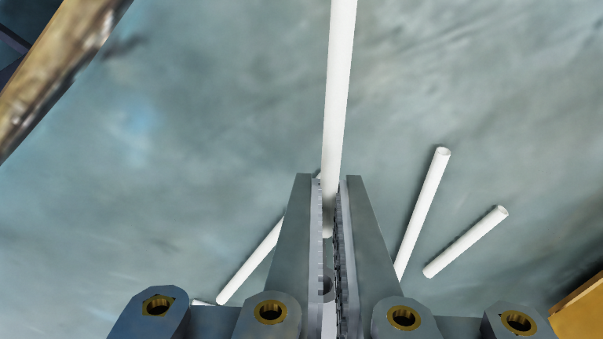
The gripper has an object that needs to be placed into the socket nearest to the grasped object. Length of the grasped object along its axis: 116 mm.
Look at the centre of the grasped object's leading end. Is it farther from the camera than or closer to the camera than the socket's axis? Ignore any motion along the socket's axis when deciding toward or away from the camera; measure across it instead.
Closer
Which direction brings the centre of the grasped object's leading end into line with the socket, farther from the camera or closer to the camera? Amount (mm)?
Farther, 3.2 mm
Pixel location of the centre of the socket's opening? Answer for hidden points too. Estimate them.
[319, 283]
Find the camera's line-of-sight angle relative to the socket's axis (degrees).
36°
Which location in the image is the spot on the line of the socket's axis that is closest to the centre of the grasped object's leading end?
[324, 224]
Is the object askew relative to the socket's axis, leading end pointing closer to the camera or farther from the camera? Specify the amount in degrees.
Farther, 4°
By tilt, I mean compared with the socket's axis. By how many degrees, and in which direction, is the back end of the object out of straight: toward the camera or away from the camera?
4°, toward the camera
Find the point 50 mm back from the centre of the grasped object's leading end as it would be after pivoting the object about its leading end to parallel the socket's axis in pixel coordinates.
[336, 99]
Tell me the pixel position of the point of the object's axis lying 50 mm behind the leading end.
[335, 106]
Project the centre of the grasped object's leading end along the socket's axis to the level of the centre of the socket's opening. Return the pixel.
[320, 291]
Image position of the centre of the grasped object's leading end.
[325, 231]
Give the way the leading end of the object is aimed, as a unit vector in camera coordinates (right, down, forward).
[-0.02, 0.72, 0.69]
